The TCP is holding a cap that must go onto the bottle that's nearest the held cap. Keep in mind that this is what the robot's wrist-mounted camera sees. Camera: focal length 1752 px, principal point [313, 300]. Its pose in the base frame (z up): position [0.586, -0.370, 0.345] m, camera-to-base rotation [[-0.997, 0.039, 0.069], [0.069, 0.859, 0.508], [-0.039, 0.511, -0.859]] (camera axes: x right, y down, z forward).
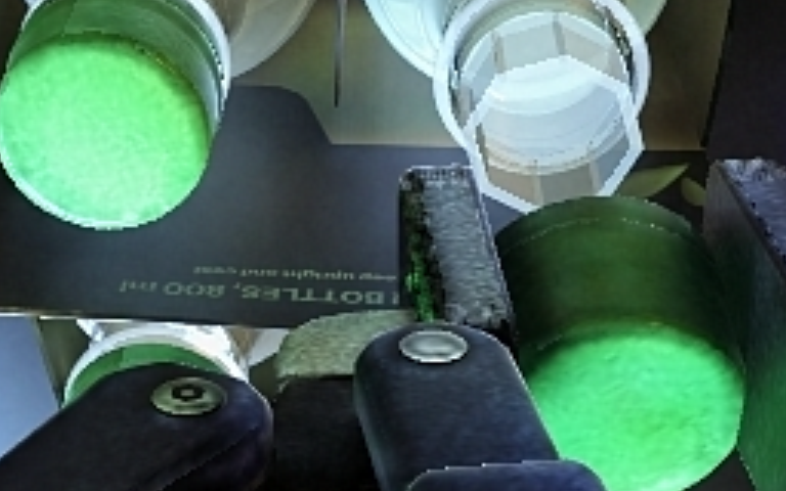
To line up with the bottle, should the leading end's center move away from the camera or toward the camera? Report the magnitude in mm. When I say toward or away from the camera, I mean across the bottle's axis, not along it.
toward, 2.1 mm
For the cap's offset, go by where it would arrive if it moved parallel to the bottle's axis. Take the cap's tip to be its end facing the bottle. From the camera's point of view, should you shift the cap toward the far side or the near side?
The near side
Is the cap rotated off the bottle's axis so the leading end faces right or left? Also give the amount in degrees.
left, 1°
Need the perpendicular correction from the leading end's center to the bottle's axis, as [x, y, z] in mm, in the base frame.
[1.0, -1.9, 0.0]
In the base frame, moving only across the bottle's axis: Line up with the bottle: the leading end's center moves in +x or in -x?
+x
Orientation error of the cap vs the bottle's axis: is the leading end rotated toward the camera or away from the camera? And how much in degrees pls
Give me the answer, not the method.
toward, 10°
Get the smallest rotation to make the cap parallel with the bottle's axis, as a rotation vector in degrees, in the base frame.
[9, 3, 0]
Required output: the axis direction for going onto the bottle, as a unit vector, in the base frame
[0.00, 0.00, -1.00]
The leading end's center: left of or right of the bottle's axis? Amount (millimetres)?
right, 0.7 mm
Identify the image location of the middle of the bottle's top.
[552, 139]
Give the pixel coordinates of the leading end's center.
[588, 299]
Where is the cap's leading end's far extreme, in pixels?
[604, 392]
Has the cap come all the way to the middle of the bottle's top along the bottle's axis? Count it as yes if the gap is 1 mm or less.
no
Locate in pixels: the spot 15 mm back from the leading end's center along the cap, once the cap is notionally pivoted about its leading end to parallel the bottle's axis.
[604, 383]
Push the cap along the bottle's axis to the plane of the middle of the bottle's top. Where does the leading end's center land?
[561, 153]
